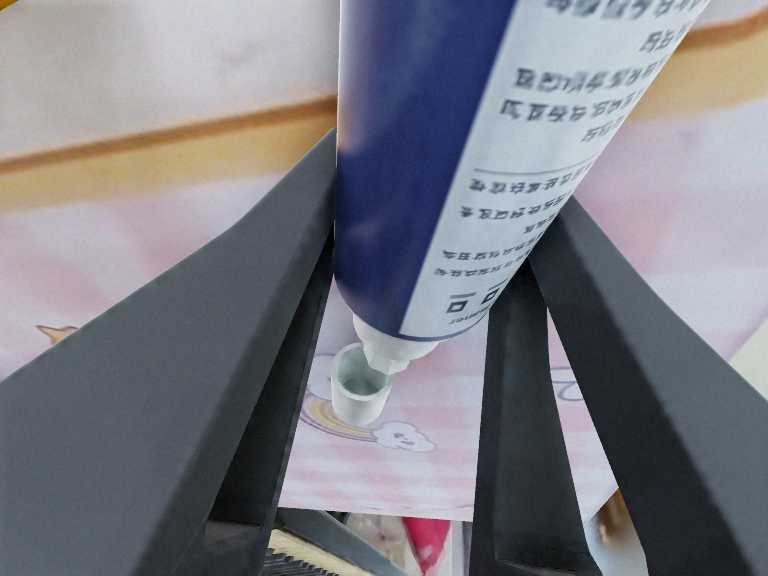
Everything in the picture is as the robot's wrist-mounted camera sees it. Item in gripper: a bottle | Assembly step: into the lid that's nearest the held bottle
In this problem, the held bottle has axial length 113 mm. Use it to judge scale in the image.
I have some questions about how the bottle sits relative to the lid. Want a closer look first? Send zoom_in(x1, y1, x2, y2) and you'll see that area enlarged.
zoom_in(280, 220, 500, 440)
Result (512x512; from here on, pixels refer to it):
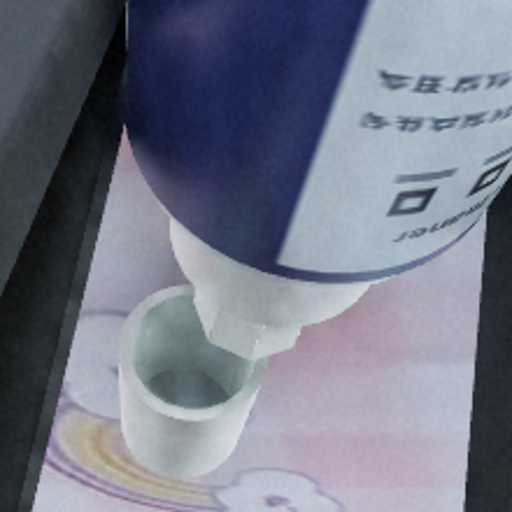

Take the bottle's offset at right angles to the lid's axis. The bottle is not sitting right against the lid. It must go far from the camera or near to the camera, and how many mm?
Near to the camera, by 4.1 mm.

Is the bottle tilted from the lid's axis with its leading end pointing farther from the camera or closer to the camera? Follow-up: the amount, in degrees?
farther, 6.6°

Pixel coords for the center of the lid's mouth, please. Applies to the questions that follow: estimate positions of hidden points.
(193, 349)

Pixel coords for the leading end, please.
(251, 304)

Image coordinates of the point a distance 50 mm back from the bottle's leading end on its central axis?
(334, 56)

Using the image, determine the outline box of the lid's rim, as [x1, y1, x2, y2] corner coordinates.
[131, 294, 256, 408]

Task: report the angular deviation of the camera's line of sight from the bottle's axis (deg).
23.3°

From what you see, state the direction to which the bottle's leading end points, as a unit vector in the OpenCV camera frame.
[-0.12, 0.51, 0.85]

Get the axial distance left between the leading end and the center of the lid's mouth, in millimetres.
6.5 mm

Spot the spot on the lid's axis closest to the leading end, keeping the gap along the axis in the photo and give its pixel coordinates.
(198, 324)

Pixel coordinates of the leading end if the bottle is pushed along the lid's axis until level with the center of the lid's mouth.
(245, 330)
